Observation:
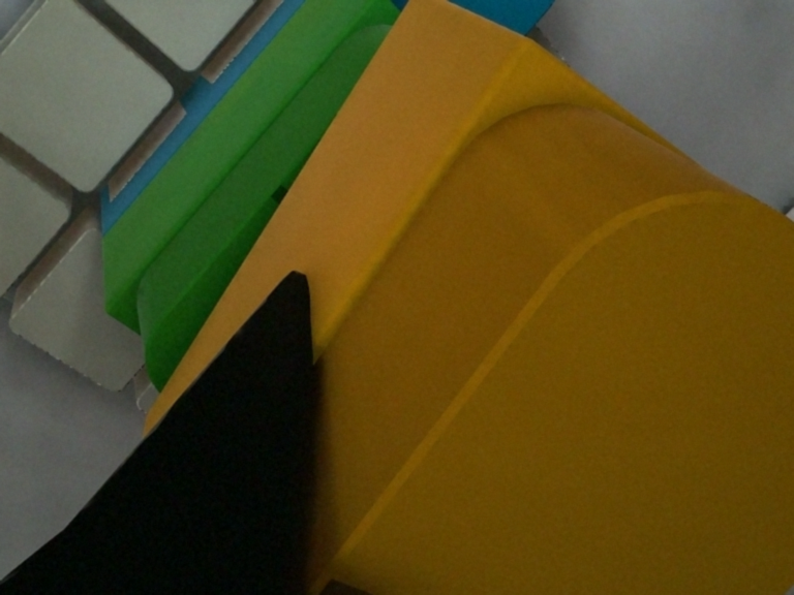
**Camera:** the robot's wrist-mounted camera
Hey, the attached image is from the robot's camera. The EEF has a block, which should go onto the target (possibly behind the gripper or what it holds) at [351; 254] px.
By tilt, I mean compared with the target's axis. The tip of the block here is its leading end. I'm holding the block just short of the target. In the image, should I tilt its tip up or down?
Down

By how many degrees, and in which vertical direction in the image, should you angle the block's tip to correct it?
4° down

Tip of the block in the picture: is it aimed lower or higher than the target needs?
higher

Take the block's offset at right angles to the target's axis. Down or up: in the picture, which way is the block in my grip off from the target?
down

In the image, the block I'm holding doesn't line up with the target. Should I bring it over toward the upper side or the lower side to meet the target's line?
upper

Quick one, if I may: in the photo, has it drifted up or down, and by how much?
Down, 0.9 mm

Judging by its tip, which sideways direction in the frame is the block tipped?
Right

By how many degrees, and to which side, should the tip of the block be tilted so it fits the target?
10° to the left

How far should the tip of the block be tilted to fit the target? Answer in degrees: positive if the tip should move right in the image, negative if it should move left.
-10°

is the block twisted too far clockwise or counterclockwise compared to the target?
counterclockwise
